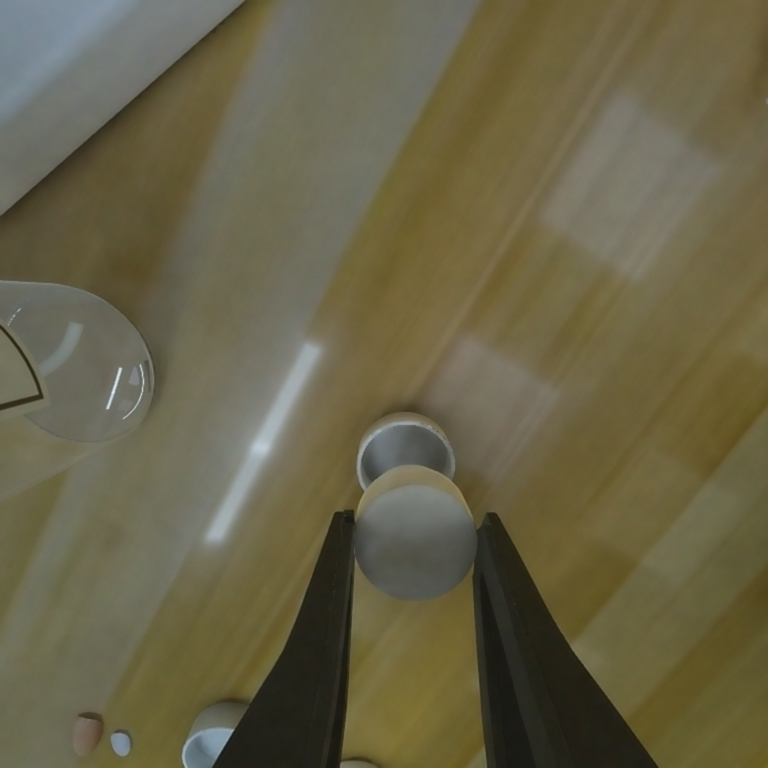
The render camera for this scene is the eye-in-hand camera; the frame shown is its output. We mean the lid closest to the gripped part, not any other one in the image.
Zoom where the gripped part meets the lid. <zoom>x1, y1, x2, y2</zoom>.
<zoom>260, 360, 520, 620</zoom>
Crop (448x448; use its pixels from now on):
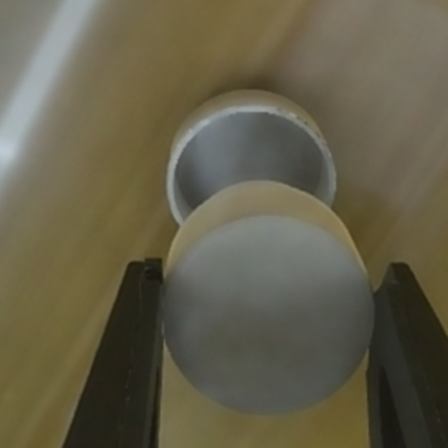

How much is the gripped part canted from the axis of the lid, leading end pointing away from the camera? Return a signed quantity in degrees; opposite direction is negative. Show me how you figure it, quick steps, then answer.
Leading end at (259, 254)
20 mm back along its center line: (266, 306)
If it were straight, that would be at (268, 319)
The difference has a component of 13.0 px toward the camera
At about 5.45 px/mm, that's 13.0 / 5.45 = 2.4 mm
Its back end leans asin(2.4 / 20) = 7° that way, so its leading end points away from the camera
=> 7

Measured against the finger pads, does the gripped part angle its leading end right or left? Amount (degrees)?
0°

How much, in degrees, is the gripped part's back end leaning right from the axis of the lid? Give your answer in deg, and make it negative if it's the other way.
0

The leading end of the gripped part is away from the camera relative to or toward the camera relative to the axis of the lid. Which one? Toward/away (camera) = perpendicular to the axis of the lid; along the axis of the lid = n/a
away

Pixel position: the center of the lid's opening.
(251, 185)

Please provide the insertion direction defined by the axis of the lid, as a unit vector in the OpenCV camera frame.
[-0.01, -0.24, 0.97]

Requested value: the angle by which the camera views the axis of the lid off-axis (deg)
25

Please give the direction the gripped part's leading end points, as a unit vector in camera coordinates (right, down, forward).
[0.01, -0.12, 0.99]

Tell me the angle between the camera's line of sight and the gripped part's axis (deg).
24

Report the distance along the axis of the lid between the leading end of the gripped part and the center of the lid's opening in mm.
8.7 mm

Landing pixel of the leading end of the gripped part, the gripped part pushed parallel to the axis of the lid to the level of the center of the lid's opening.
(256, 231)
